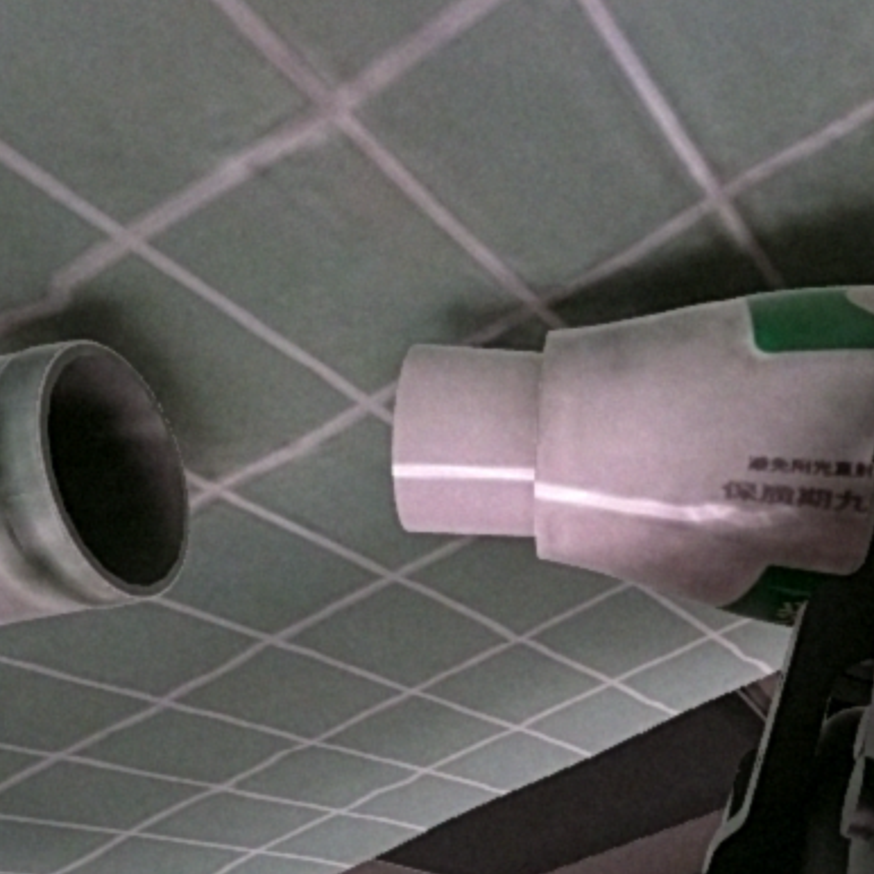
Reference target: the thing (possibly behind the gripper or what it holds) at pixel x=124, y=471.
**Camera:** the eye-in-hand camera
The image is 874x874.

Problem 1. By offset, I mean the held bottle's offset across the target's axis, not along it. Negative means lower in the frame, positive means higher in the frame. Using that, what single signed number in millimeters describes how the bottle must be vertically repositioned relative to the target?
+2.7 mm

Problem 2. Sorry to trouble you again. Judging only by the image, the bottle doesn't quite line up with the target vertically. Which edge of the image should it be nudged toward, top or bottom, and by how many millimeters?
Top, 2.7 mm

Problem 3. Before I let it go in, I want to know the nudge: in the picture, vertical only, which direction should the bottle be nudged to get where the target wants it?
Up

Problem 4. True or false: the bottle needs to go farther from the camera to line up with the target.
False

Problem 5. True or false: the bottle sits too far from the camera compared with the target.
True

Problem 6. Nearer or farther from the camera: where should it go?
nearer

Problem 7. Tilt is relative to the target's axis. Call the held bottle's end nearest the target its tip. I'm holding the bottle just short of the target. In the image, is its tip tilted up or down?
Up

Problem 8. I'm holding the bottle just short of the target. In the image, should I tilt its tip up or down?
Down
